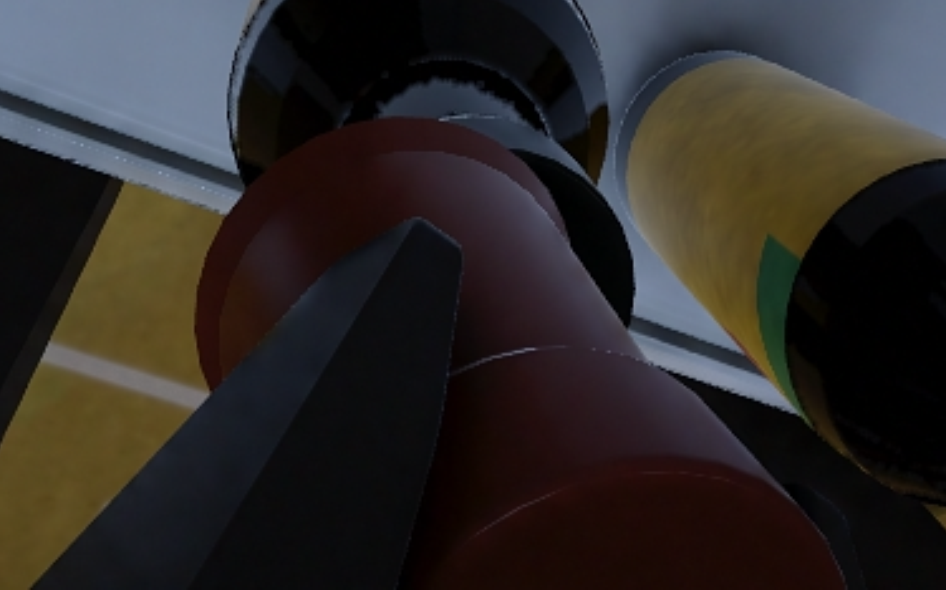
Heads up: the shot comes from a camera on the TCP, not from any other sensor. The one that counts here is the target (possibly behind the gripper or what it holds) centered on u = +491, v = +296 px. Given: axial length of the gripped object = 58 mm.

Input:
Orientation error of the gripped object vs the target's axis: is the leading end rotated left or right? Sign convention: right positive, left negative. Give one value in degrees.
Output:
-8

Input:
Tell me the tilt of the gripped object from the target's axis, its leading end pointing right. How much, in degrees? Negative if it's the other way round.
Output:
-8

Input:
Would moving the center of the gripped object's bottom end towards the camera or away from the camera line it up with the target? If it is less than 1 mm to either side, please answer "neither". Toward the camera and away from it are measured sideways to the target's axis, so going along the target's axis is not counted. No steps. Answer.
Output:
away

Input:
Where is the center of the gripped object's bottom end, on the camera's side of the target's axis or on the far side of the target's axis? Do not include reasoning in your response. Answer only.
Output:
camera's side

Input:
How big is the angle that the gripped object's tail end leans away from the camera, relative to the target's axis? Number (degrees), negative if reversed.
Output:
6

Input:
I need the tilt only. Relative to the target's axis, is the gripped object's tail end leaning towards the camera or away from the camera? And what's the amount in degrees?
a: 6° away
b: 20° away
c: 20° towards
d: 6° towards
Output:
a

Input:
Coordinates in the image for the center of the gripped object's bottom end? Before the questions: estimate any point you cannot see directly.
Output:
(392, 307)

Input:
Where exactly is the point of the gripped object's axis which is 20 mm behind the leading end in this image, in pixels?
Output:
(448, 403)

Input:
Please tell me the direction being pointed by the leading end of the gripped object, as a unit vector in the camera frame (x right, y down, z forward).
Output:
[-0.30, -0.25, 0.92]

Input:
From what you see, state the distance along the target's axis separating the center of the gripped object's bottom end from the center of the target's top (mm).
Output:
14.9

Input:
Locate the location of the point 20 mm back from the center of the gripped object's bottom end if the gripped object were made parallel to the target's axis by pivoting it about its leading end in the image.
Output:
(410, 392)

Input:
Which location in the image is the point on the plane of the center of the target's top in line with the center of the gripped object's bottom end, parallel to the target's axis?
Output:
(382, 258)

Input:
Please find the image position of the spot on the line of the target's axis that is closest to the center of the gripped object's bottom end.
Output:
(513, 348)
